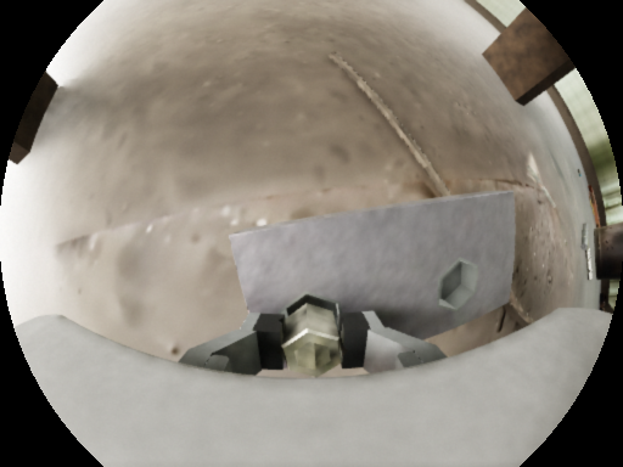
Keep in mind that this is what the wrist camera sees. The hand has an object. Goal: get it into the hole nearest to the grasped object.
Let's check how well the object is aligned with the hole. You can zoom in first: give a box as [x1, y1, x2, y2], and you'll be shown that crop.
[260, 260, 390, 390]
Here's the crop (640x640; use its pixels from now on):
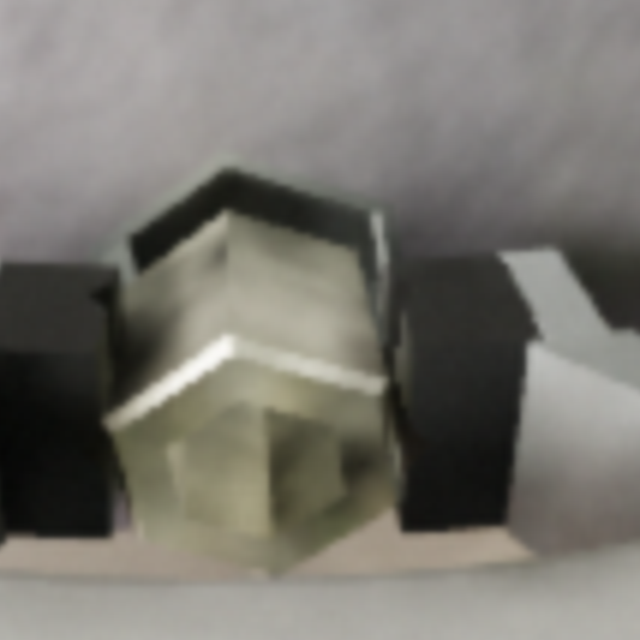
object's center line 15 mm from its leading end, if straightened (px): (253, 423)
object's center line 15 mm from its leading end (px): (254, 419)
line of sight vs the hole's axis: 31°
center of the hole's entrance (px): (253, 304)

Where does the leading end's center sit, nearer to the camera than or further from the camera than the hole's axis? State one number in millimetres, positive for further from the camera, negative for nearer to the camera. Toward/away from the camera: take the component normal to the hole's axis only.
1.9

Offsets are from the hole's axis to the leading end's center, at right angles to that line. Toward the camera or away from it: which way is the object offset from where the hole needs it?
Away

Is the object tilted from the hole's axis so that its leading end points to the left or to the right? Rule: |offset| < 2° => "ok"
ok

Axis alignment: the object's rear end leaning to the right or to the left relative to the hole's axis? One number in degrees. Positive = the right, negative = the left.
1
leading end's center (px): (250, 325)
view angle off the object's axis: 31°
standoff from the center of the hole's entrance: 0.6 mm
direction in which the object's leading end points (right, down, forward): [-0.02, -0.11, 0.99]
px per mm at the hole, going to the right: 11.1
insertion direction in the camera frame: [-0.01, -0.13, 0.99]
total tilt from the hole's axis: 1°
